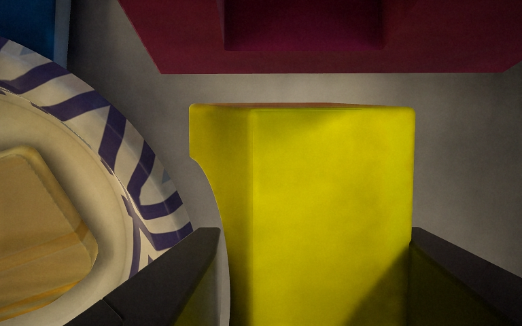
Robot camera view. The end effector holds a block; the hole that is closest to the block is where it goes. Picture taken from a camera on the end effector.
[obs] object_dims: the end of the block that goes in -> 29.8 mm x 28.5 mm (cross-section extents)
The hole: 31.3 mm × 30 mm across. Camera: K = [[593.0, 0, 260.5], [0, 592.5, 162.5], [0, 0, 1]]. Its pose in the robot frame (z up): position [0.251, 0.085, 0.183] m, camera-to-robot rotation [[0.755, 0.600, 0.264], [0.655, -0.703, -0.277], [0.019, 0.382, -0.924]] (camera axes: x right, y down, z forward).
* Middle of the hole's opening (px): (310, 24)
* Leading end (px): (295, 104)
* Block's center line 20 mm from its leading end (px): (293, 219)
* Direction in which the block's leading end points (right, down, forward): [0.01, -0.99, -0.13]
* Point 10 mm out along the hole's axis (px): (311, 81)
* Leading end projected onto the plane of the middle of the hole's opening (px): (294, 25)
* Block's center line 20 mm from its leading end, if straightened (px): (297, 222)

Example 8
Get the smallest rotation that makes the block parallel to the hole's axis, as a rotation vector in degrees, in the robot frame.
[-11, -9, 1]

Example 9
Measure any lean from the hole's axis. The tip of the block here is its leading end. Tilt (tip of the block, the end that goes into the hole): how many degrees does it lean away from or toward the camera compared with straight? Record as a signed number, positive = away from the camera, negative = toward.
-13.7°

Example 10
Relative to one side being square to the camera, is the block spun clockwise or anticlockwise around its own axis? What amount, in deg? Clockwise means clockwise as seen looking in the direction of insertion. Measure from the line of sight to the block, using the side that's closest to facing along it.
28.4° clockwise

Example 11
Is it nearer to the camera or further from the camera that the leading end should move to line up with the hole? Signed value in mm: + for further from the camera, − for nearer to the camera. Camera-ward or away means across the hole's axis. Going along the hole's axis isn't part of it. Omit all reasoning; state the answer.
-0.2

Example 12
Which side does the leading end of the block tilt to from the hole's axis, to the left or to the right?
Right

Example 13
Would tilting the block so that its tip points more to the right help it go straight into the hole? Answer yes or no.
no

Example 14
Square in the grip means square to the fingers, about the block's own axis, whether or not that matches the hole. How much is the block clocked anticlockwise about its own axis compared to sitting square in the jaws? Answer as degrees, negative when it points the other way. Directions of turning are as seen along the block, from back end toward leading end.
-24.4

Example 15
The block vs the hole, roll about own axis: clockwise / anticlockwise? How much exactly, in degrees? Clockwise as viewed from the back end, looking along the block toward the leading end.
24.1° clockwise

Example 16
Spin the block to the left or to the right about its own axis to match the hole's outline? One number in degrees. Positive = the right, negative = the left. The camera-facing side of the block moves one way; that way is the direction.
-24.1

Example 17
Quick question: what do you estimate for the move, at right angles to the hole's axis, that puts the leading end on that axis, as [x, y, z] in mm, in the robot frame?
[2.0, 2.0, 0.4]
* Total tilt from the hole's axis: 13.9°
